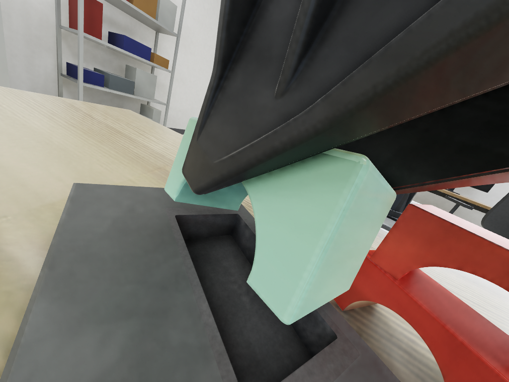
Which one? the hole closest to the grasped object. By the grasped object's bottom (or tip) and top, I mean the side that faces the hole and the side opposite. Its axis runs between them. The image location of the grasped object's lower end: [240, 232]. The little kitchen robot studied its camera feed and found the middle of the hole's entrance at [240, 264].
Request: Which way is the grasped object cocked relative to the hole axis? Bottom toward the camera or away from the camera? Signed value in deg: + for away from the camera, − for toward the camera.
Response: -13.4
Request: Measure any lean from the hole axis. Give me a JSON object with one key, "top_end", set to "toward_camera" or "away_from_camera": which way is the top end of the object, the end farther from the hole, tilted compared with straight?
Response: {"top_end": "away_from_camera"}
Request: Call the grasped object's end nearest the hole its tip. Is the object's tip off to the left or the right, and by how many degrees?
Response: The left, 2.1°
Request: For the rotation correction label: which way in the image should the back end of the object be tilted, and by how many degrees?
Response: Left, 2.1°
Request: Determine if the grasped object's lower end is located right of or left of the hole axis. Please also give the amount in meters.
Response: Left, 0.0038 m
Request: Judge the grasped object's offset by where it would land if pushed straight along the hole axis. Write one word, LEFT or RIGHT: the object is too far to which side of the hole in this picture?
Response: LEFT
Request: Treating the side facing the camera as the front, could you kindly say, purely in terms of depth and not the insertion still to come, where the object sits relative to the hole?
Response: In front of it
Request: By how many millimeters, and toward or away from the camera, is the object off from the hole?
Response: 1.3 mm toward the camera.
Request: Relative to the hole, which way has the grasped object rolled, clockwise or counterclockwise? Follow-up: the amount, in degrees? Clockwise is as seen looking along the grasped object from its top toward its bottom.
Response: Counterclockwise, 5.8°
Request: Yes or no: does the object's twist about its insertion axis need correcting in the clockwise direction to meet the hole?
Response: Yes
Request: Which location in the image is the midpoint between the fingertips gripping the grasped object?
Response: [235, 195]
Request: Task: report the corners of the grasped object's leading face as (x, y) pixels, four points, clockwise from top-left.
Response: [162, 189], [225, 201], [348, 292], [286, 330]
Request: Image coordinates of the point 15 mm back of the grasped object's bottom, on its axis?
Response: [258, 188]
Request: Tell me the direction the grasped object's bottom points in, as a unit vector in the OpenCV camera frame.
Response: [-0.38, 0.92, 0.12]
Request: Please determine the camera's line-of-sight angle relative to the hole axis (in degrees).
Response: 48.7°
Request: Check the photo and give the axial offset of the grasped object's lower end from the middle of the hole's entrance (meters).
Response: 0.0128 m
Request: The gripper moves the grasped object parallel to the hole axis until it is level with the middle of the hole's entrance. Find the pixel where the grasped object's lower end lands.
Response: [229, 262]
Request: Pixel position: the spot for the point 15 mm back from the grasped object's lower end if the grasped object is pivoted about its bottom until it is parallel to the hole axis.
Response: [255, 190]
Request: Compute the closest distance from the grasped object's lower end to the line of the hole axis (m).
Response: 0.0040 m
